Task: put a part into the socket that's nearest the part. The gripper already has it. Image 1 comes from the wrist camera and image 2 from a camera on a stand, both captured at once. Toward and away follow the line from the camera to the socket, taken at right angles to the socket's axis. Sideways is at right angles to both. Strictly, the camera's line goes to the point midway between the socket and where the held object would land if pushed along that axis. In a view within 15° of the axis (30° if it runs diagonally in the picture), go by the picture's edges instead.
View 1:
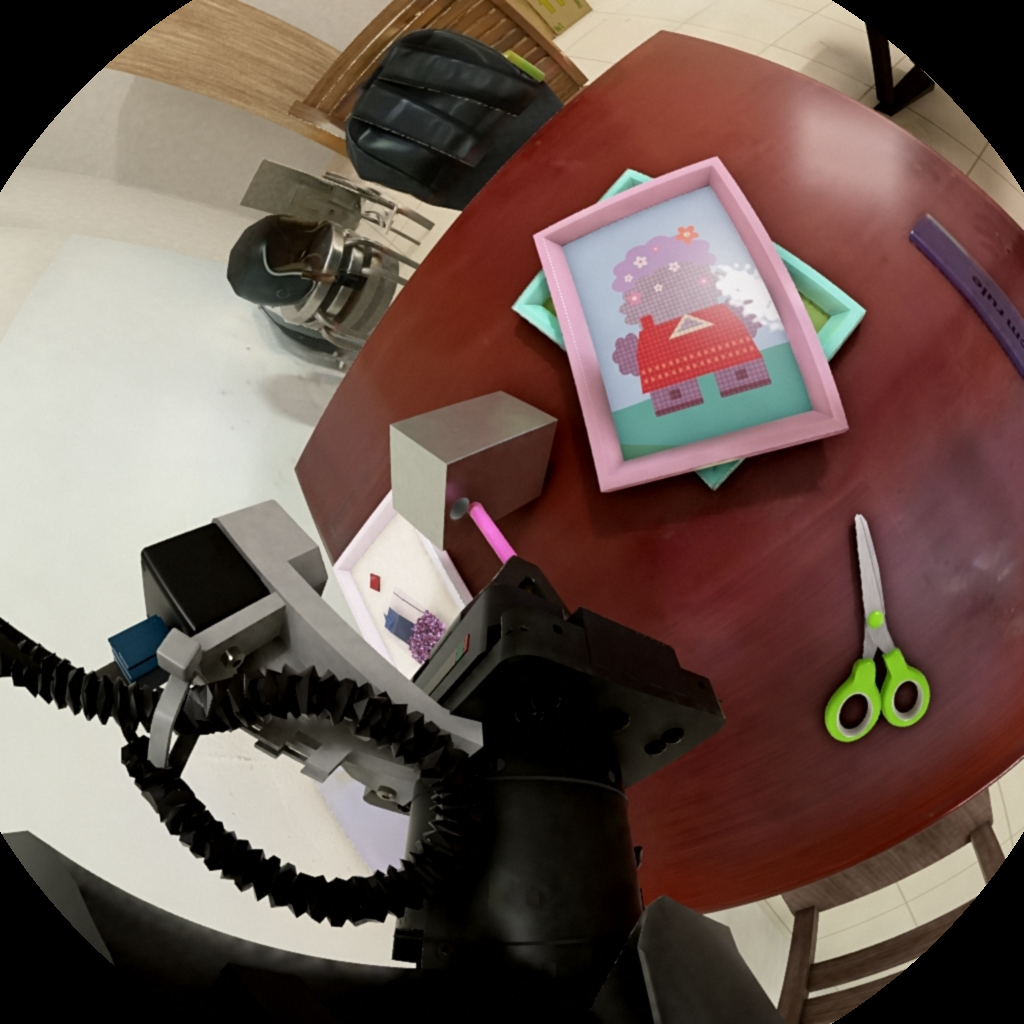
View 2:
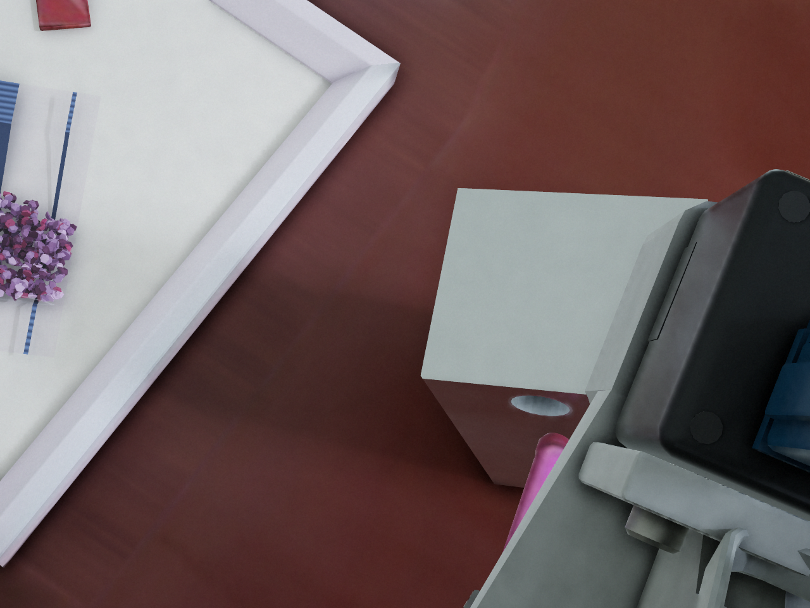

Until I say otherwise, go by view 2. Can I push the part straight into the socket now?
Not yet. Swing the part's rear end 8 degrees right and 13 degrees away from the camera, pivoting on its leading end. Move the part 4.9 mm left and 1.9 mm towards the camera. Then push it straight in.
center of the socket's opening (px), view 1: (459, 508)
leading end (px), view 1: (473, 506)
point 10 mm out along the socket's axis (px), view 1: (472, 518)
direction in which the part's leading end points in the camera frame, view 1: [-0.51, -0.66, 0.55]
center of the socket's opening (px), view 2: (540, 405)
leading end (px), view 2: (557, 440)
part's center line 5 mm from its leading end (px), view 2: (551, 459)
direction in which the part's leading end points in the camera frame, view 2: [0.34, -0.76, 0.55]
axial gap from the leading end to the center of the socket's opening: 6.6 mm
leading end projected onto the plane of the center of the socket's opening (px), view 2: (561, 412)
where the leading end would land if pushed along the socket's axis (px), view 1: (464, 500)

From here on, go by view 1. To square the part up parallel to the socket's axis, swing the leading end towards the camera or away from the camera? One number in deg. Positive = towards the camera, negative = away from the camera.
6

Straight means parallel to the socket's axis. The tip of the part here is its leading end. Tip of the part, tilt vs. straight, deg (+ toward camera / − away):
-6°
